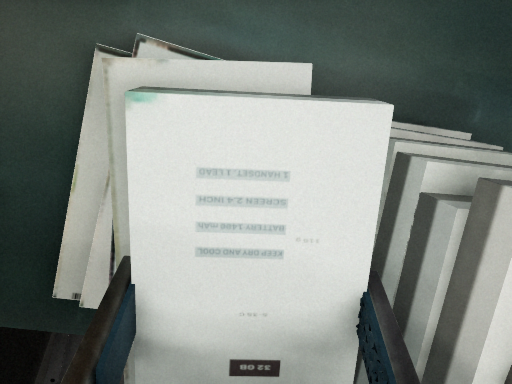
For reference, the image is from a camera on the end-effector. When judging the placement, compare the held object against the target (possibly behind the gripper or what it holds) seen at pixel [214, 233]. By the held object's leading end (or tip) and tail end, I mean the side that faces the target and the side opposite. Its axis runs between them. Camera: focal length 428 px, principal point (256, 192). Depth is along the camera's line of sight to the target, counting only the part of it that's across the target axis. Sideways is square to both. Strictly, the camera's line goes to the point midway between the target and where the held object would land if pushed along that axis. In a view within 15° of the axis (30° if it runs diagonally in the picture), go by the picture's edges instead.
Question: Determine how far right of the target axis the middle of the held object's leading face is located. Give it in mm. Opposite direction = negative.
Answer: 5.9

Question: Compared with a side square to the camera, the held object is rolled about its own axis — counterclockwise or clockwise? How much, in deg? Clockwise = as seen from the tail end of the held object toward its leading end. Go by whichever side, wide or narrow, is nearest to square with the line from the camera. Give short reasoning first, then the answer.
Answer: Across its leading end, its midline runs from (145, 271) to (348, 276)
Square to the camera, that would run from (146, 280) to (349, 268)
So it's rolled about 5° clockwise
Answer: 5° clockwise

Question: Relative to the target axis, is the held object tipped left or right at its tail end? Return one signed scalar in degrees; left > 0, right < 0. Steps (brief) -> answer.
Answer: Leading end at (248, 274)
20 mm back along its center line: (249, 299)
If it were straight, that would be at (260, 297)
The difference has a component of 10.5 px left
At about 2.61 px/mm, that's 10.5 / 2.61 = 4.0 mm
Its tail end leans asin(4.0 / 20) = 12° that way, so its leading end points right
Answer: 12

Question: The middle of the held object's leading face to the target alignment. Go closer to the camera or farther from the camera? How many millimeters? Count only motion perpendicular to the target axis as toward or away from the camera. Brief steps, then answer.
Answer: Leading end at (248, 274), target at (214, 233)
Gap along the axis ≈ 20.4 mm
Pushed straight on, it lands at (238, 254)
Its miss has a component of 29.7 px farther from the camera
Scale that way ≈ 1.94 px/mm
Offset = 29.7 / 1.94 = 15.3 mm
Answer: 15.3 mm closer

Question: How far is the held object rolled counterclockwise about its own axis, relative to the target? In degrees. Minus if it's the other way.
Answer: -1

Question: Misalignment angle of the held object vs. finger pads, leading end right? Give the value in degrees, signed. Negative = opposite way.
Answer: -3
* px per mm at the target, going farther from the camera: 2.0
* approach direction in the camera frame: [-0.25, -0.27, 0.93]
